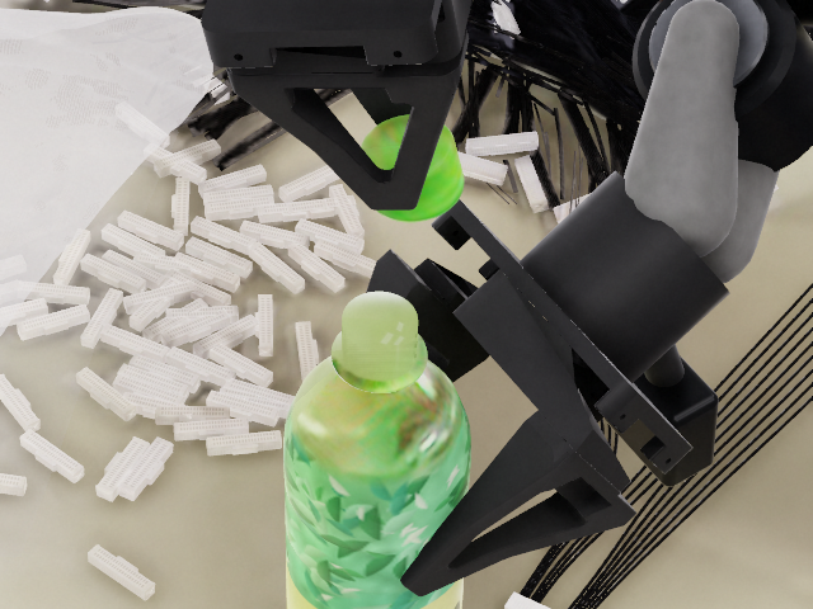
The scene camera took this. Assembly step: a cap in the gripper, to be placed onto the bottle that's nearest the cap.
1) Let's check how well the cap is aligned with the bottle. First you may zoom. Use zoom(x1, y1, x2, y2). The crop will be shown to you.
zoom(310, 90, 600, 380)
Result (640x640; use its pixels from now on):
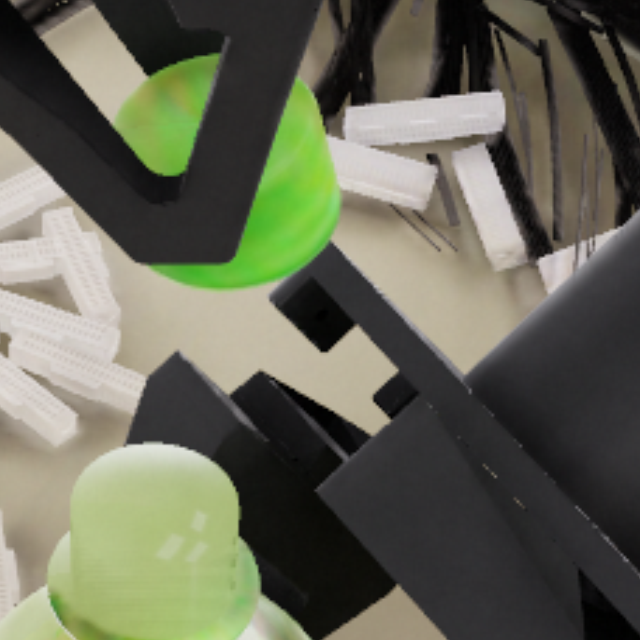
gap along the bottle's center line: 44.4 mm
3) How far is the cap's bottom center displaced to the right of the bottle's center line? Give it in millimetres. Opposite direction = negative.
9.5
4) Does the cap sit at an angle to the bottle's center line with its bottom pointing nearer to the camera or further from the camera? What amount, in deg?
2° nearer
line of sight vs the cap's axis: 47°
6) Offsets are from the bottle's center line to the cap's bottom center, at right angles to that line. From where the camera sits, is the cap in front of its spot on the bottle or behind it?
behind
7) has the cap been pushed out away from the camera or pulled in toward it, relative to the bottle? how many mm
pushed out away from the camera, 14.7 mm
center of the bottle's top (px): [154, 505]
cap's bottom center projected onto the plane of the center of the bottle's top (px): [224, 433]
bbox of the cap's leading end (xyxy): [130, 145, 342, 293]
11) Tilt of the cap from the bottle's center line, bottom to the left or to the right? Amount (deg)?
11° right
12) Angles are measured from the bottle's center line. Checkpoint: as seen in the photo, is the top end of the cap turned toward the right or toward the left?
left
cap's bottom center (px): [236, 218]
